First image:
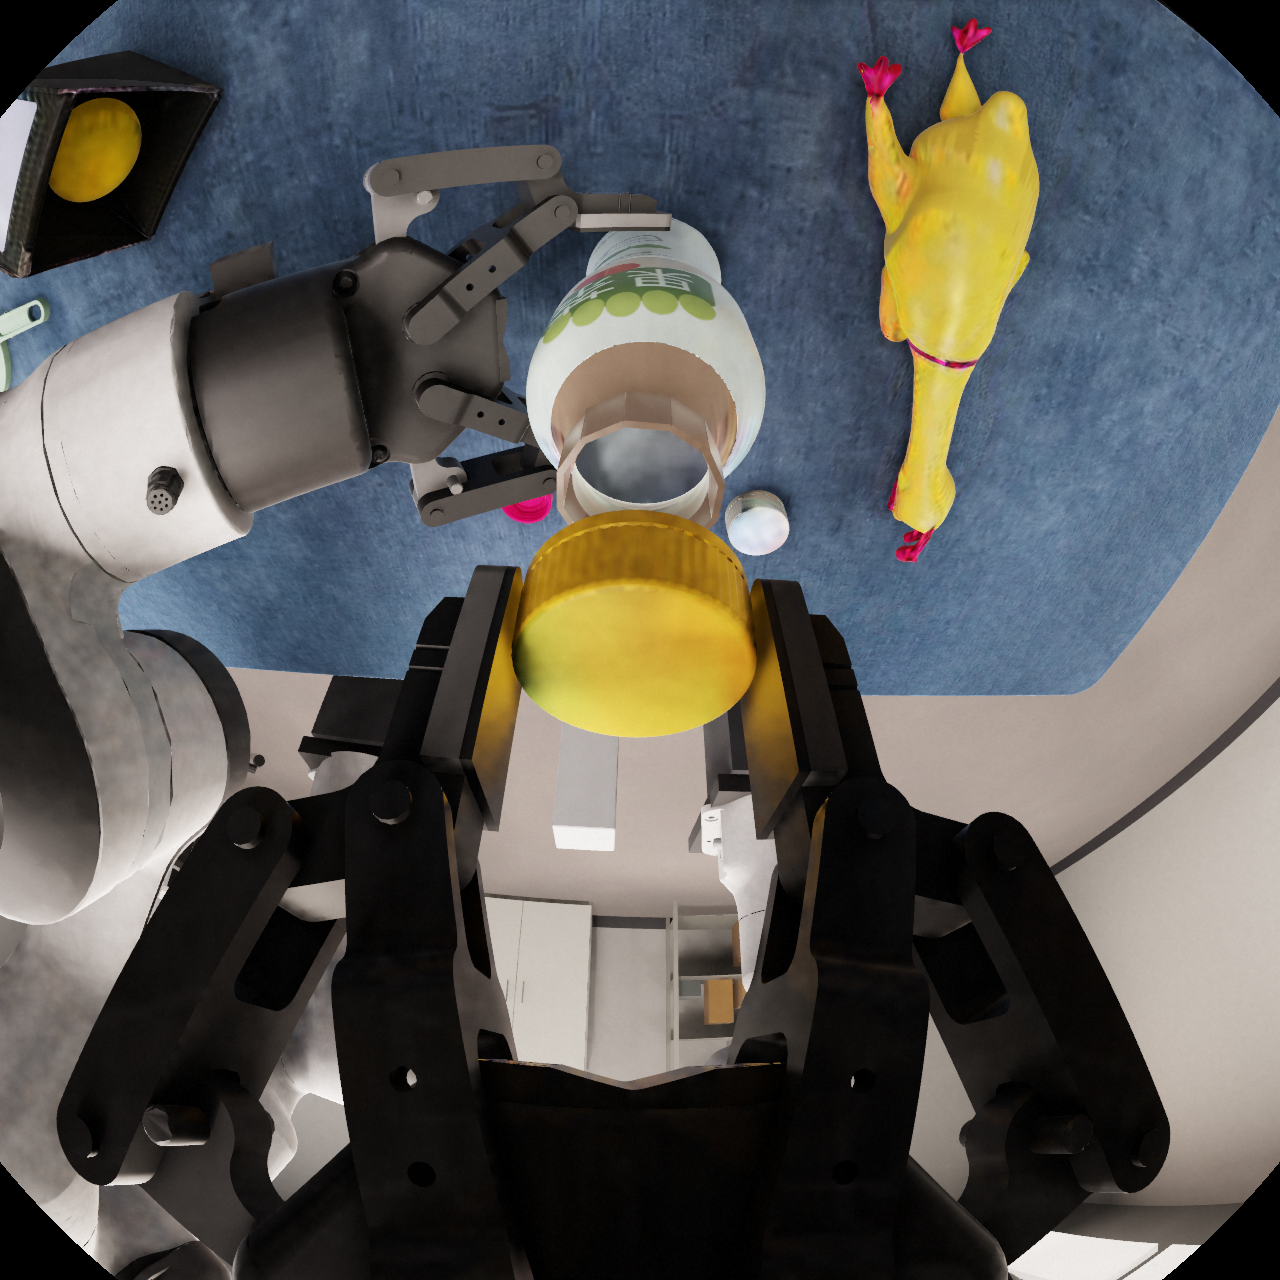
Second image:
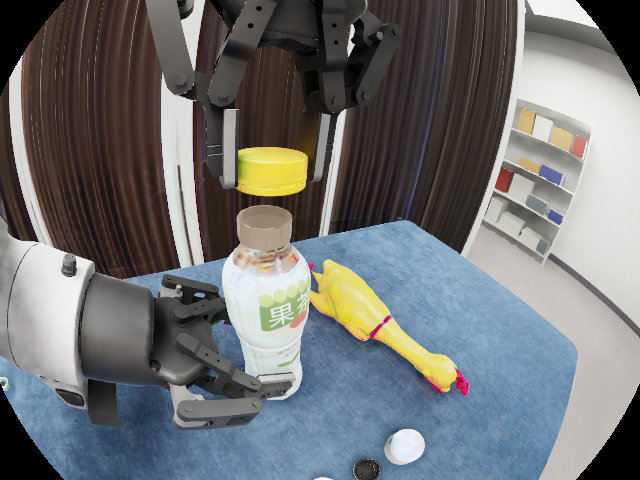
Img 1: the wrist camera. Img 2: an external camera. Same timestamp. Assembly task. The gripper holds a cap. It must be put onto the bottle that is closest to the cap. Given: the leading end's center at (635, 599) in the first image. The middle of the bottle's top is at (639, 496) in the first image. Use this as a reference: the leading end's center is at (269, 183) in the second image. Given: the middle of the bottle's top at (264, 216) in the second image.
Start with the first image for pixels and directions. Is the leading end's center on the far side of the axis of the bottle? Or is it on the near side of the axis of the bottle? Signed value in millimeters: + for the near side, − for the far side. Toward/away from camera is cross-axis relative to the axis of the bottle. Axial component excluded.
-6.4

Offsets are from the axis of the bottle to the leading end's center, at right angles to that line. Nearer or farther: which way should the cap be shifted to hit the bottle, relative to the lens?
Nearer

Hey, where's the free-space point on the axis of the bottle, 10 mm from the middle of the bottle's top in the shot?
(639, 526)

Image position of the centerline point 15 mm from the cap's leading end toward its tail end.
(634, 666)

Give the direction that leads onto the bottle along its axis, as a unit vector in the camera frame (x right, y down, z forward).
[0.01, -0.75, 0.66]

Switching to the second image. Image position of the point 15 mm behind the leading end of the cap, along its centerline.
(270, 156)

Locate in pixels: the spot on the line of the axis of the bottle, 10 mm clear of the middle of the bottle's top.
(264, 200)

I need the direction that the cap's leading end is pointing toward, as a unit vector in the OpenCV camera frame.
[-0.11, 0.85, 0.51]

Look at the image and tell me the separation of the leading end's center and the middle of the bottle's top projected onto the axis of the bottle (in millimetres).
22.7 mm

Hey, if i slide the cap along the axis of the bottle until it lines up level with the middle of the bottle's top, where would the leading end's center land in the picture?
(268, 220)

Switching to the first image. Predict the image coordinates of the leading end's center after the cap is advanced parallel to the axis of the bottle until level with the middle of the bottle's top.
(637, 522)
